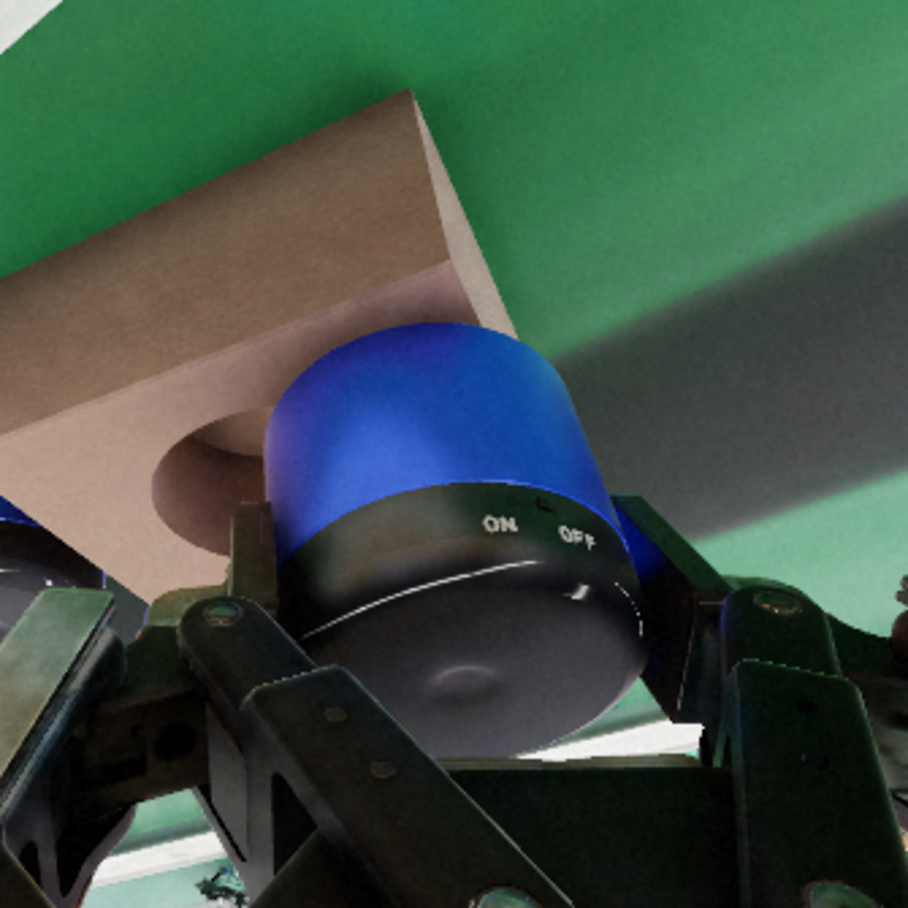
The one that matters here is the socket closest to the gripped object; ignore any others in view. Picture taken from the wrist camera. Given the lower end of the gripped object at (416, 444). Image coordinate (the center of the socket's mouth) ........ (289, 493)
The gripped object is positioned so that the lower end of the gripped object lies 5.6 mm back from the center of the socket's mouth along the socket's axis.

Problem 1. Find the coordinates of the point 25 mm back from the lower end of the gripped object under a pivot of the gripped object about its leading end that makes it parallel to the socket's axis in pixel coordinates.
(435, 555)

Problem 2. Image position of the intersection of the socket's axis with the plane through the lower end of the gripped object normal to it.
(290, 514)

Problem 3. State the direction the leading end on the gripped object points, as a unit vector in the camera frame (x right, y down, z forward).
[-0.01, -0.69, 0.72]

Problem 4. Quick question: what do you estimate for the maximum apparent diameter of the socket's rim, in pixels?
277

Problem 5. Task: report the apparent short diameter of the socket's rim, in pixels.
156

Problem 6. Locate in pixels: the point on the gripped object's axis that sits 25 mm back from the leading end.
(435, 542)

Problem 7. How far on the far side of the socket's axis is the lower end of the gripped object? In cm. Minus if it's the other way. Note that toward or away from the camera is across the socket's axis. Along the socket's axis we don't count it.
-2.01

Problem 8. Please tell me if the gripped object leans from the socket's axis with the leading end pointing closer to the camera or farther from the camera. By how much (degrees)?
9° farther

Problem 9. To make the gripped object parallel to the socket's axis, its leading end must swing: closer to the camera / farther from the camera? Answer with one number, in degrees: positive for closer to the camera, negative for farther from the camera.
9

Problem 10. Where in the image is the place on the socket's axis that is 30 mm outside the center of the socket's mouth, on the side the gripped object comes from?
(297, 617)
